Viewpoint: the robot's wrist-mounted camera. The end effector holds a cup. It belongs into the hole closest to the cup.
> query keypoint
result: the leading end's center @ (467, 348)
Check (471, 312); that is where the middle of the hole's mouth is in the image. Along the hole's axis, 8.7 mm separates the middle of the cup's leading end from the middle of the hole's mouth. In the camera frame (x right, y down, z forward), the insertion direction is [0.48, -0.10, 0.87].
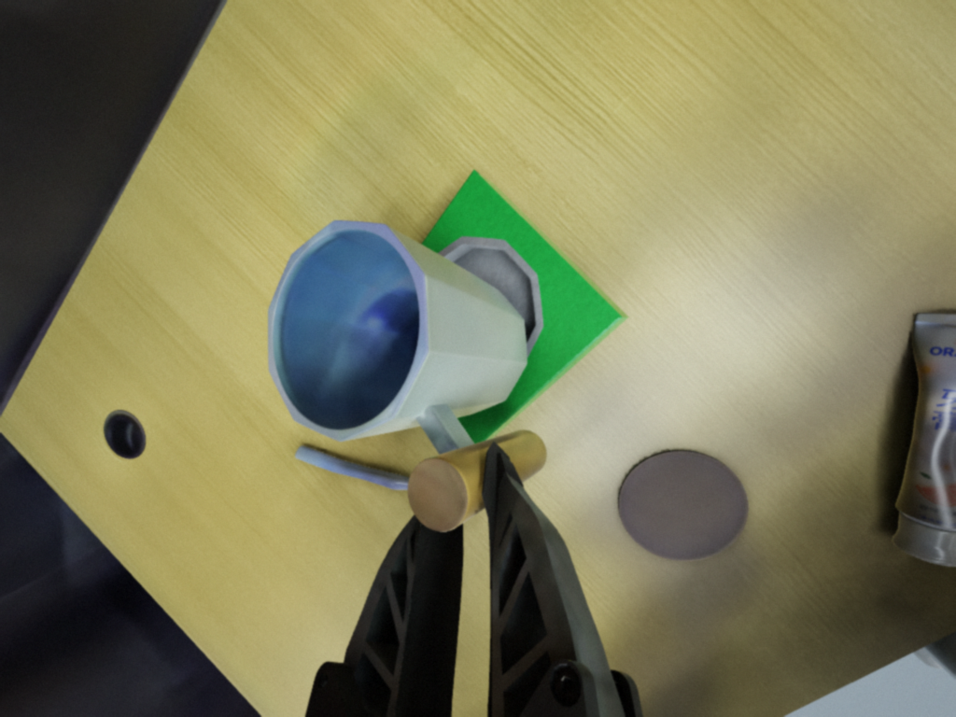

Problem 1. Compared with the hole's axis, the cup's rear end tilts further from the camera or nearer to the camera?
nearer
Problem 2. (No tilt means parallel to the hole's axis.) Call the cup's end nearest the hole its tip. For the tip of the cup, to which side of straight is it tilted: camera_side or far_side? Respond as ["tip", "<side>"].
["tip", "far_side"]
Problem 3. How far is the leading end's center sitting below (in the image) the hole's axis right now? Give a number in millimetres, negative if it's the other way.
22.5
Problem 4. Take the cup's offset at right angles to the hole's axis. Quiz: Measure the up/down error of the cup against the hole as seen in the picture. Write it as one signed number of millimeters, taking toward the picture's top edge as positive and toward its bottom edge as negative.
-22.5 mm
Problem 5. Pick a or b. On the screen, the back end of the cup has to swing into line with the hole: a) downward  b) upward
a
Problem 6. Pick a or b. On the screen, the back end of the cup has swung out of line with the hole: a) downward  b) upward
b
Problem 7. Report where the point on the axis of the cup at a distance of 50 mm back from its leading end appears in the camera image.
(420, 341)
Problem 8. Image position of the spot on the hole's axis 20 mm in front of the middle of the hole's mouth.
(455, 312)
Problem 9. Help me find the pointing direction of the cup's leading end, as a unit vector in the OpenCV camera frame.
[0.44, 0.05, 0.89]
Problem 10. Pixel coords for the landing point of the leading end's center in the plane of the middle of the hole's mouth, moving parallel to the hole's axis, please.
(473, 347)
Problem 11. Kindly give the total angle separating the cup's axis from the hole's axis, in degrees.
9 deg
